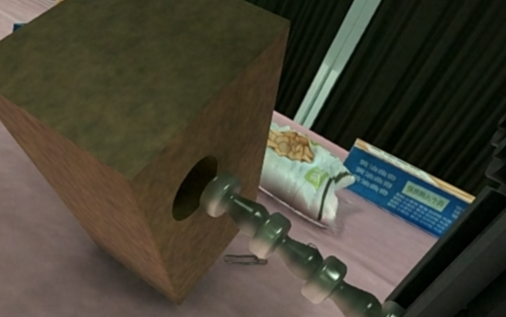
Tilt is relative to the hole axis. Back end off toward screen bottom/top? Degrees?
Toward screen bottom, 5°
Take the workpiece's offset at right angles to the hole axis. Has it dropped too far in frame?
No
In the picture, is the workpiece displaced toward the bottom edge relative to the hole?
No
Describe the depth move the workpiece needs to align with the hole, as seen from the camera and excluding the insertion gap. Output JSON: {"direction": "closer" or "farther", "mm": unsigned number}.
{"direction": "closer", "mm": 5}
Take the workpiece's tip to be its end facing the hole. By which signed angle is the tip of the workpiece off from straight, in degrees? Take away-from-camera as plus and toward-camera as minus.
-2°
